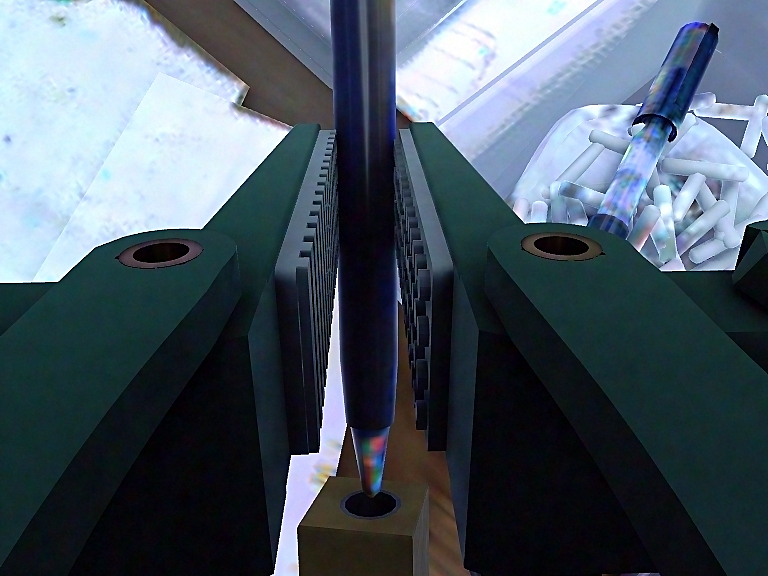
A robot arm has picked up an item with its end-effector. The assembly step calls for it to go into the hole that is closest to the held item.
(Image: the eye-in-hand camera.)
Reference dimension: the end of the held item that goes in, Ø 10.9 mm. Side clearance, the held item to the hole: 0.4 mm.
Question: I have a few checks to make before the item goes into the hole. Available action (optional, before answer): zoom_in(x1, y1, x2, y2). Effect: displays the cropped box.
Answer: zoom_in(210, 306, 480, 576)
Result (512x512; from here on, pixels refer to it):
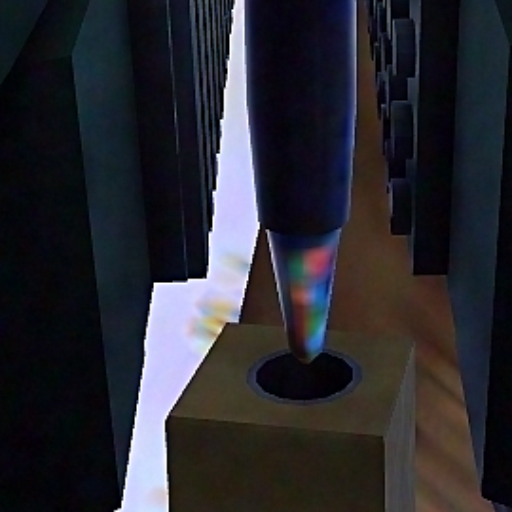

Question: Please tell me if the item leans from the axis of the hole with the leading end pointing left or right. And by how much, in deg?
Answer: 0°

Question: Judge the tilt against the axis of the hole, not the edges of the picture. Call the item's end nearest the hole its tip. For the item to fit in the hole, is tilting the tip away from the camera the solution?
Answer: No

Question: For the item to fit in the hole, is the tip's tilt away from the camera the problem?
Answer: Yes

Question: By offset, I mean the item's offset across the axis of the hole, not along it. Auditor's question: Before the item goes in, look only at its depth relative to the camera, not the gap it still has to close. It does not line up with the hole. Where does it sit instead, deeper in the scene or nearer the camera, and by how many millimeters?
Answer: Nearer the camera, 1.7 mm

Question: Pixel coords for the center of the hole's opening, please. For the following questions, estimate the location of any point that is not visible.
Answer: (304, 374)

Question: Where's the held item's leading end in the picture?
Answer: (306, 361)

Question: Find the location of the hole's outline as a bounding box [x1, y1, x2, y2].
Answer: [256, 351, 352, 400]

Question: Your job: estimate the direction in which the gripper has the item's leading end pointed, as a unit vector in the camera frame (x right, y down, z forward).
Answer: [0.01, 0.97, 0.24]

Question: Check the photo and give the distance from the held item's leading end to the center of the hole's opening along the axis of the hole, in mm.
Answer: 2.5 mm

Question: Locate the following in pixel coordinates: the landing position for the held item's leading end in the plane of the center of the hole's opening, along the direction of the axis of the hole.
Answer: (306, 382)

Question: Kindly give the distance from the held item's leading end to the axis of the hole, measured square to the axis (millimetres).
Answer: 1.7 mm
